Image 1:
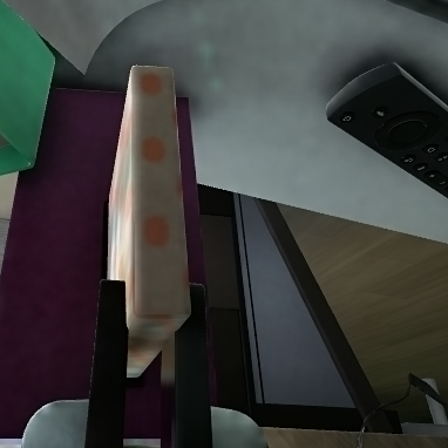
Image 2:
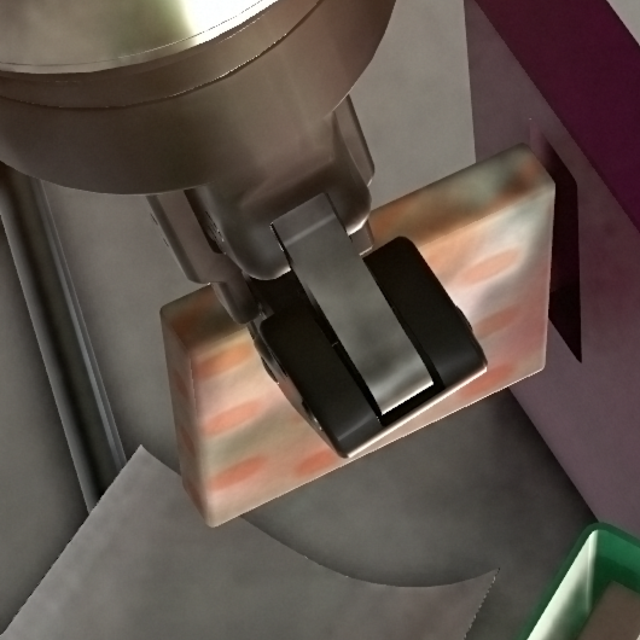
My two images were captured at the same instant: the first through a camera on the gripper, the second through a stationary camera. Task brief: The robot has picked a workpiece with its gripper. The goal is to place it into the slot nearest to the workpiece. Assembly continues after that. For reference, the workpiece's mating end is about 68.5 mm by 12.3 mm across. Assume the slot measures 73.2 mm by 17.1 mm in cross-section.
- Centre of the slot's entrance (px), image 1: (123, 282)
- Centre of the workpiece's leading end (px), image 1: (123, 277)
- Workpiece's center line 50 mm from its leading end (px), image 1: (135, 220)
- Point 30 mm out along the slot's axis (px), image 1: (130, 248)
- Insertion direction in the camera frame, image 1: [-0.10, 0.58, 0.81]
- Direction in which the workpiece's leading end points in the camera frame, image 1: [-0.10, 0.53, 0.84]
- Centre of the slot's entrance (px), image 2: (556, 246)
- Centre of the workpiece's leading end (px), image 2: (536, 258)
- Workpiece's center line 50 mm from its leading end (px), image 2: (309, 371)
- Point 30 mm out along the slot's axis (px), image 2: (421, 317)
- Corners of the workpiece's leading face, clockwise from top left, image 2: (524, 136), (558, 183), (547, 369), (516, 325)
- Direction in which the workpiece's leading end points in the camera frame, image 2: [0.83, -0.43, 0.35]
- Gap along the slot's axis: 4.6 mm
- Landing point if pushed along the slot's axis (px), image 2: (557, 247)
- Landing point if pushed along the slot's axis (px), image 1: (122, 282)
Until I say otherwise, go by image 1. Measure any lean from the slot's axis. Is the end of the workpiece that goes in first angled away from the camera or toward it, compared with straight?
away
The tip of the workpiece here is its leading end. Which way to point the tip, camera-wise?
Toward the camera.
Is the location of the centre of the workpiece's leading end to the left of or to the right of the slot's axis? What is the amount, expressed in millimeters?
Left, 0.3 mm
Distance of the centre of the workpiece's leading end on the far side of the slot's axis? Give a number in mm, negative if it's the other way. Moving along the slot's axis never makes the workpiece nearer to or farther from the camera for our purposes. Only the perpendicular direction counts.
-0.1
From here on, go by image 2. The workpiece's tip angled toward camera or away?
away
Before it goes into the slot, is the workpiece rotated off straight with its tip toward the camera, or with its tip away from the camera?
It's rotated with its tip away from the camera.
